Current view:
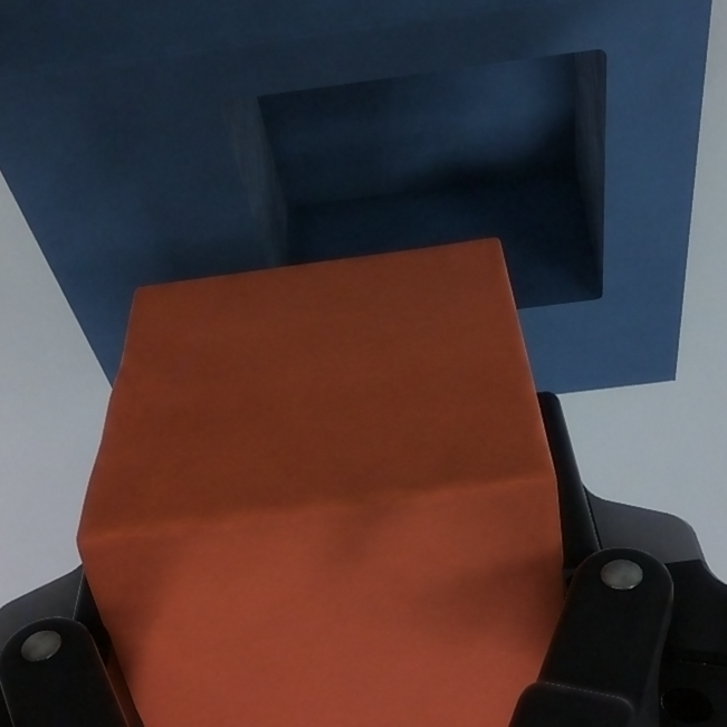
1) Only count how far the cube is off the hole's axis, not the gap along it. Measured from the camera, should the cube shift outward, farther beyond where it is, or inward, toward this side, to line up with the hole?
Inward
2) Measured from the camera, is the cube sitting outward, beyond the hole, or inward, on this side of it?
Outward
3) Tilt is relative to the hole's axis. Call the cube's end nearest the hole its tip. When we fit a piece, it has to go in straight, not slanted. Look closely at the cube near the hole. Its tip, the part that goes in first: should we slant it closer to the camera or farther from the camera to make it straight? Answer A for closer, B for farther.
A
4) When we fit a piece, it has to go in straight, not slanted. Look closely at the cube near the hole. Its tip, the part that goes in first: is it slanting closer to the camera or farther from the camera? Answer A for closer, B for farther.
B
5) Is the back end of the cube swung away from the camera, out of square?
No
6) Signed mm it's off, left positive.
18 mm
